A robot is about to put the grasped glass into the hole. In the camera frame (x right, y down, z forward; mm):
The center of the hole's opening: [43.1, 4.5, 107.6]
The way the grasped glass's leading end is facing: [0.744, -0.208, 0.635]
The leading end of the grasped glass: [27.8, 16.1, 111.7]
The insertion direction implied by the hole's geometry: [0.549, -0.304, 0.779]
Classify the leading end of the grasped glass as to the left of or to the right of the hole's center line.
left

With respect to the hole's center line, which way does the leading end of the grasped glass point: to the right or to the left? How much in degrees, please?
right, 15°

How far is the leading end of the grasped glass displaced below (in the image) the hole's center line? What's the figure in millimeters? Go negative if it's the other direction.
12.4

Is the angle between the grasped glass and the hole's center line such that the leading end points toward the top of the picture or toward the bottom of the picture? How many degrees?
down, 2°
